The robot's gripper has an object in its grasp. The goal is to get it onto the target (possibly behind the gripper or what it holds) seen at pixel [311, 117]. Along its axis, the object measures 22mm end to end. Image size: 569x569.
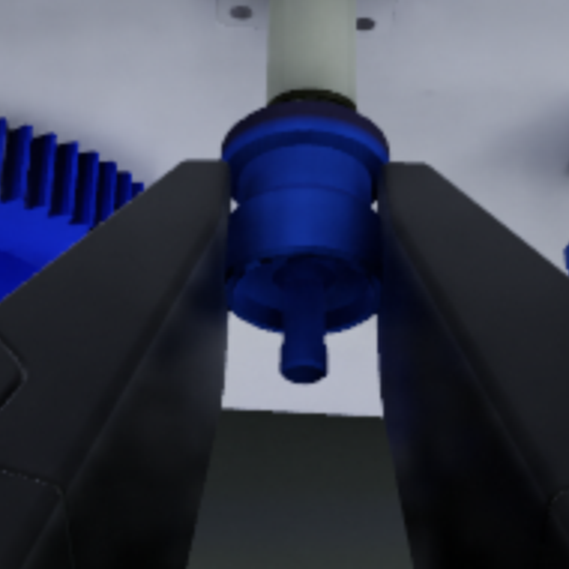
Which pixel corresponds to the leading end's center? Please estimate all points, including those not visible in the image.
[305, 149]
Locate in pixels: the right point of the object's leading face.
[389, 149]
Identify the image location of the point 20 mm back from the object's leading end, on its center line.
[303, 349]
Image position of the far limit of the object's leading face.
[304, 199]
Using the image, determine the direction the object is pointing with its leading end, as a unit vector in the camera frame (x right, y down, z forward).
[0.02, -0.79, 0.61]
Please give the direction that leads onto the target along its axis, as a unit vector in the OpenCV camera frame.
[0.01, -0.89, 0.46]
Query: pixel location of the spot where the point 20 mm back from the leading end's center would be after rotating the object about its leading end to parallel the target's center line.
[303, 368]
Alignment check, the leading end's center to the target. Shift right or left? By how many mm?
right, 1 mm
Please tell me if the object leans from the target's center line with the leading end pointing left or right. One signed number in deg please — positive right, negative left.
0
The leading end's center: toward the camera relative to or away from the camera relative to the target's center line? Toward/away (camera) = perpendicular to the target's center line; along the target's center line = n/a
toward
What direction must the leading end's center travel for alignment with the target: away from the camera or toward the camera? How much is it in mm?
away, 4 mm
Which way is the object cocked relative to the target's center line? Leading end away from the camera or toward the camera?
away
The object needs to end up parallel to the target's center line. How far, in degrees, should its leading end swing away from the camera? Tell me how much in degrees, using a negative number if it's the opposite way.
-10
